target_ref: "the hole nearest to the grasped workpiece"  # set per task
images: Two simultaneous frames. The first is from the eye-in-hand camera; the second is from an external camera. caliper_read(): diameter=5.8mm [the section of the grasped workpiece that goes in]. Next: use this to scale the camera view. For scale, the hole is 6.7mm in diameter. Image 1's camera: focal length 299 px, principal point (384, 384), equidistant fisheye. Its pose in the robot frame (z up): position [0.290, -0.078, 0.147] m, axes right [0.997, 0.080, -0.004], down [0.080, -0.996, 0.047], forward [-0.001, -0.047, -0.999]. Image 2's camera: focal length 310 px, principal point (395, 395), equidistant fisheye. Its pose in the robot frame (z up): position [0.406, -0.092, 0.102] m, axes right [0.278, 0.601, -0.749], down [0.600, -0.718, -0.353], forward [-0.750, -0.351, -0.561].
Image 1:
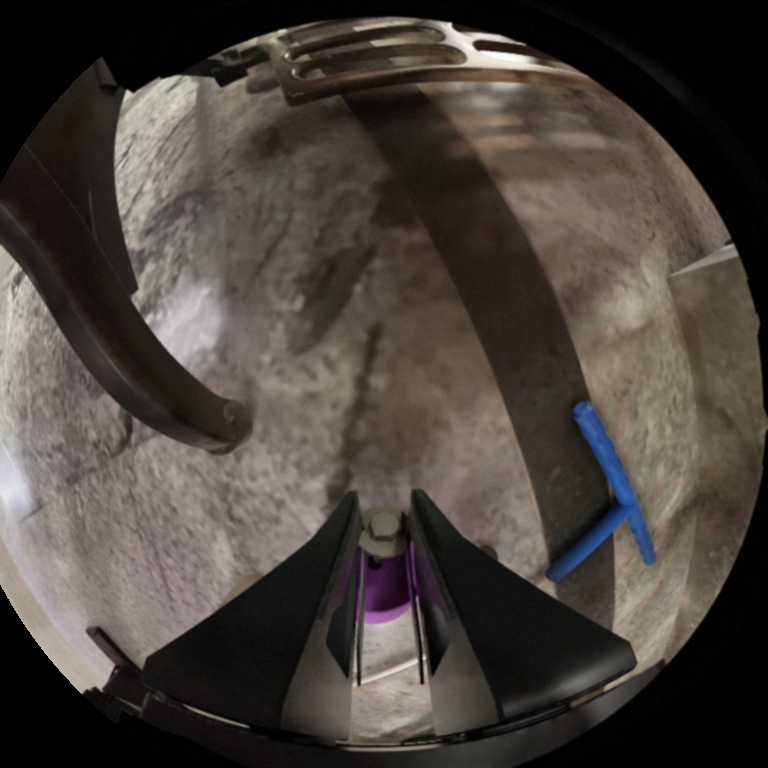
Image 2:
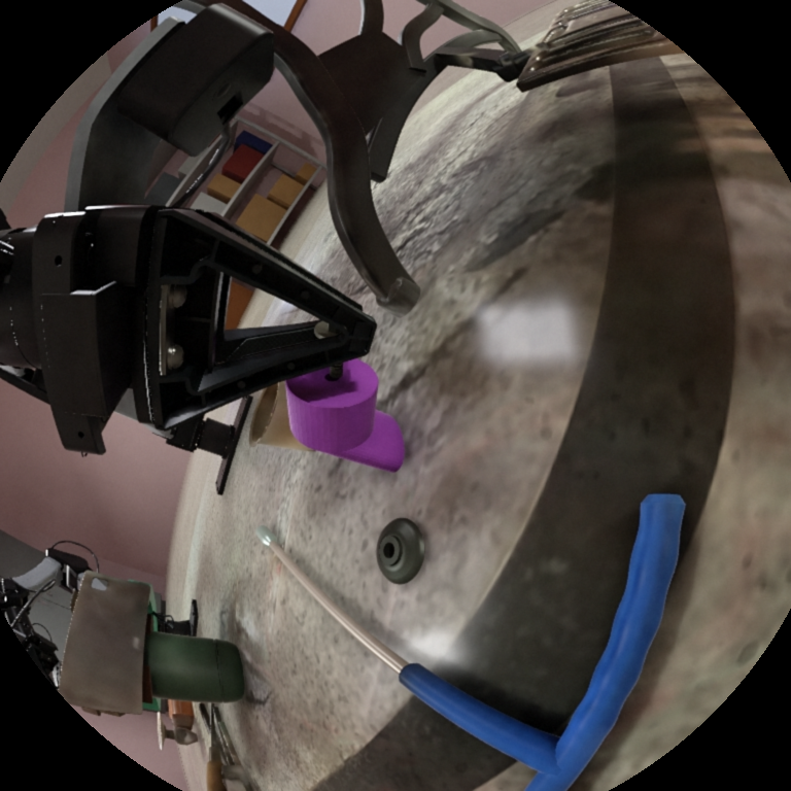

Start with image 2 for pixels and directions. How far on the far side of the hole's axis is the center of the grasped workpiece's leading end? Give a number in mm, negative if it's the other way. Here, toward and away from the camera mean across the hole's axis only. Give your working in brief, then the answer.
Image 2: leading end at (336, 375), hole at (332, 377)
Image 1: leading end at (379, 557), hole at (374, 562)
Let g be the gap along the axis, d the offset away from image 2's camera, and s the offset to the right in image 2
s ≈ 1.8 mm
In image 2 it looks 0.6 mm out along the axis: 0.83 g + 0.56 d = 0.6
In image 1 it looks 1.6 mm across the axis (right is positive): -1.0 d + 0.09 s = 1.6
Solving: g = 1.7 mm, d = -1.4 mm
=> -1.4
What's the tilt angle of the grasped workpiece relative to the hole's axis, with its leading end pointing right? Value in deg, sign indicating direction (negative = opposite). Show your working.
Leading end at (336, 375)
20 mm back along its center line: (338, 334)
If it were straight, that would be at (337, 334)
The difference has a component of 0.9 px right
At about 2.47 px/mm, that's 0.9 / 2.47 = 0.4 mm
Its tail end leans asin(0.4 / 20) = 1° that way, so its leading end points left
=> -1
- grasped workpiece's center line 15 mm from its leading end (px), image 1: (382, 540)
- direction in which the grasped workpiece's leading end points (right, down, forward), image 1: [-0.07, 0.84, 0.54]
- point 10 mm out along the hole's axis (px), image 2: (332, 357)
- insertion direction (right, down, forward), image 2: [-0.13, 0.80, 0.59]
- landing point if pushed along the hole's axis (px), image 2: (336, 379)
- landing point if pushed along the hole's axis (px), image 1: (379, 558)
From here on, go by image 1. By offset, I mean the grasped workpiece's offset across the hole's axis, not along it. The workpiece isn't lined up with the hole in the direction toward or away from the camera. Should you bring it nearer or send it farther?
Nearer
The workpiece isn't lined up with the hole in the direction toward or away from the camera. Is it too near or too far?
Too far
